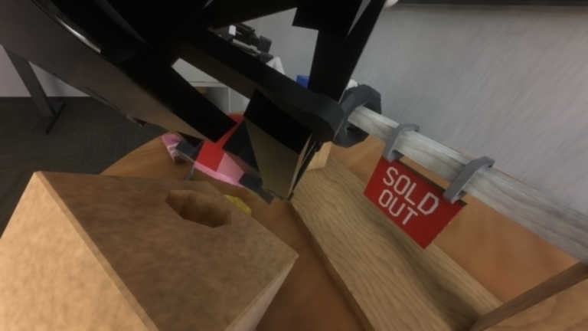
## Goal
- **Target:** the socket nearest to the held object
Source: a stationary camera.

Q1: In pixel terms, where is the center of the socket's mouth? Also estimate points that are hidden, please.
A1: (201, 206)
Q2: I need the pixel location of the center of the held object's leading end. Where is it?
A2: (224, 175)
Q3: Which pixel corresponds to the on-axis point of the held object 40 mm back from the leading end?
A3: (269, 78)
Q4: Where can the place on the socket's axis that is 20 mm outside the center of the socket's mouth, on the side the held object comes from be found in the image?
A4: (228, 159)
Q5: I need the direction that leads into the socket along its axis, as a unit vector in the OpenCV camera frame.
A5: [-0.50, 0.86, 0.05]
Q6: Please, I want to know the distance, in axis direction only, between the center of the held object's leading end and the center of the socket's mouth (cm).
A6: 1.36 cm
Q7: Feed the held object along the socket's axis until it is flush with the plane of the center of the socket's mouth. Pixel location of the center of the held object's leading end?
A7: (207, 207)
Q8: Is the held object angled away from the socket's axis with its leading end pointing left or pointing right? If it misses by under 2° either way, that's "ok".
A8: right
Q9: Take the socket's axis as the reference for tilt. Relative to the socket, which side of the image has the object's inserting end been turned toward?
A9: Right
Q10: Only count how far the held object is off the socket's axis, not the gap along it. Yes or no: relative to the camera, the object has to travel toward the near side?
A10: Yes
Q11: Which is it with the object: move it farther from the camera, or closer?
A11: Move it closer to the camera, 1.6 mm.
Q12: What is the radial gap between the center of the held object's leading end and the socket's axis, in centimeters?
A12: 0.24 cm
